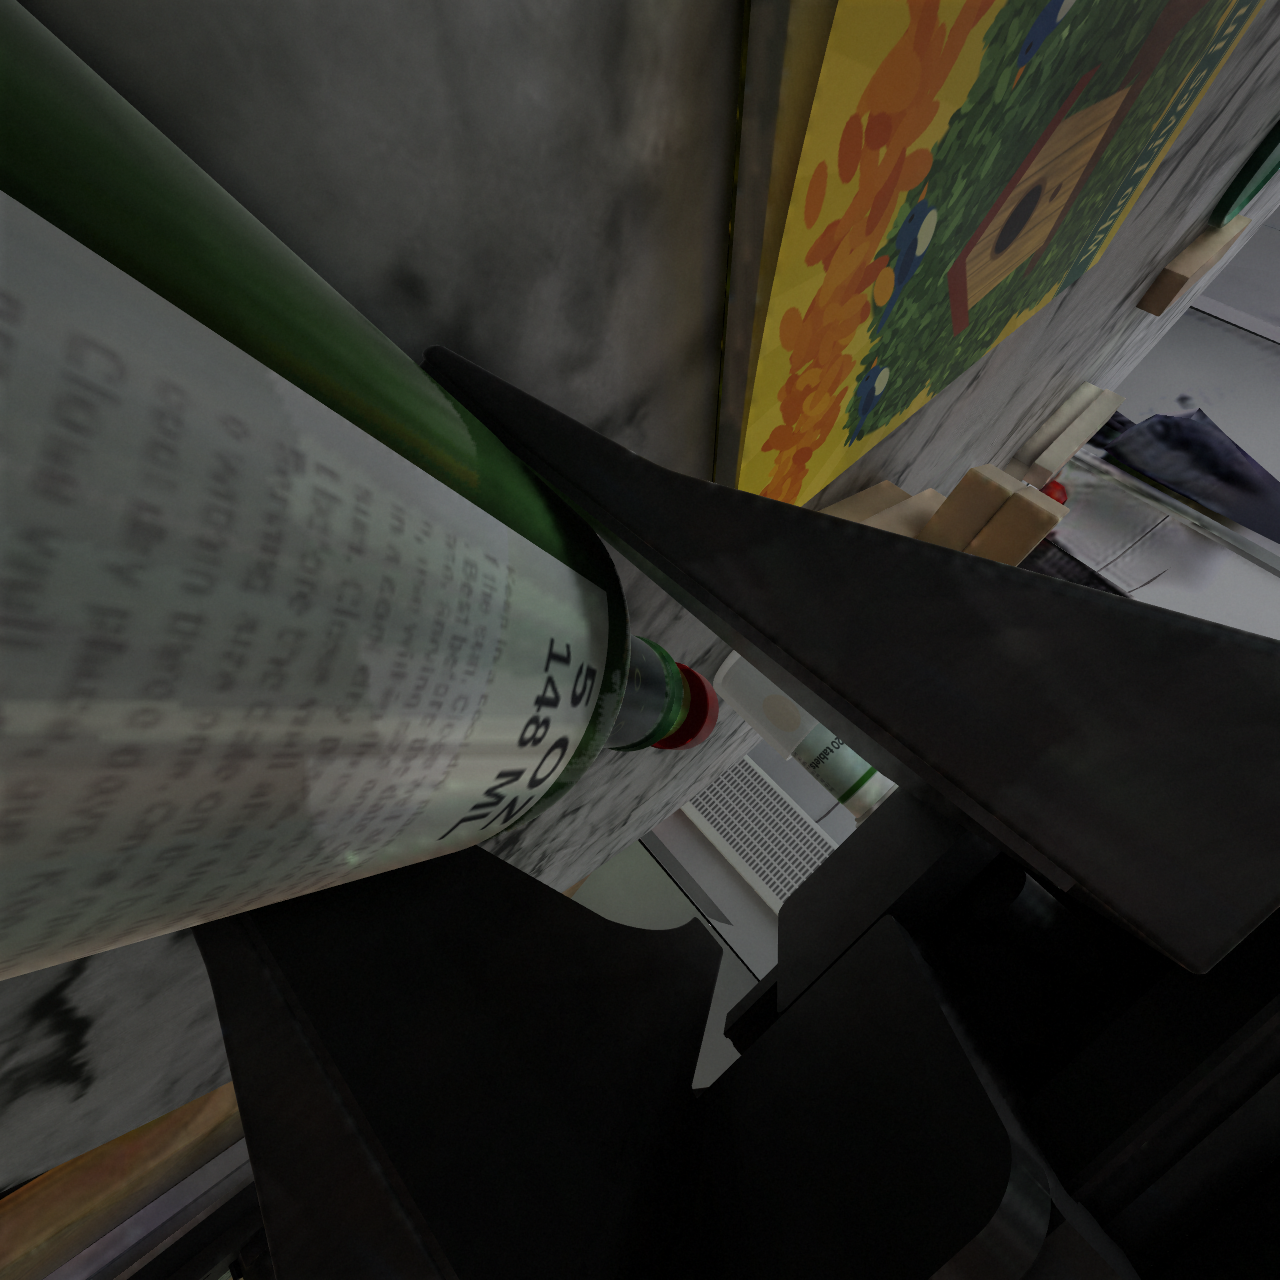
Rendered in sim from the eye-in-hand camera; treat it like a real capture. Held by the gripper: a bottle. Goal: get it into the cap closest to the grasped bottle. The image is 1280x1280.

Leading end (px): [649, 698]
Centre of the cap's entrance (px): [665, 704]
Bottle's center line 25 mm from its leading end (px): [614, 689]
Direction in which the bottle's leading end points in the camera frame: [0.32, 0.17, 0.93]
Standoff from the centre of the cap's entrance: 3 mm
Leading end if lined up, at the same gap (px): [662, 703]
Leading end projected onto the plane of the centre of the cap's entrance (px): [652, 699]
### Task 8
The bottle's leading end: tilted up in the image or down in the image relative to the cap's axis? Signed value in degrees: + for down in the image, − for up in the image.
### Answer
-1
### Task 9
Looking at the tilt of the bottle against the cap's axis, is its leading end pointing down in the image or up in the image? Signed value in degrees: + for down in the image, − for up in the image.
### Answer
-1
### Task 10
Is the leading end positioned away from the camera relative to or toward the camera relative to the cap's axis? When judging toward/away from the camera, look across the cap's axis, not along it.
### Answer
Away
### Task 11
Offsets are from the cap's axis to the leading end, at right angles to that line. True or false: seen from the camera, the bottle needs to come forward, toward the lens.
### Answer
True
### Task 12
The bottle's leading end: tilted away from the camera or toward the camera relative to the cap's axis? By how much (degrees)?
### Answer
Away, 1°
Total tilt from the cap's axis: 2°
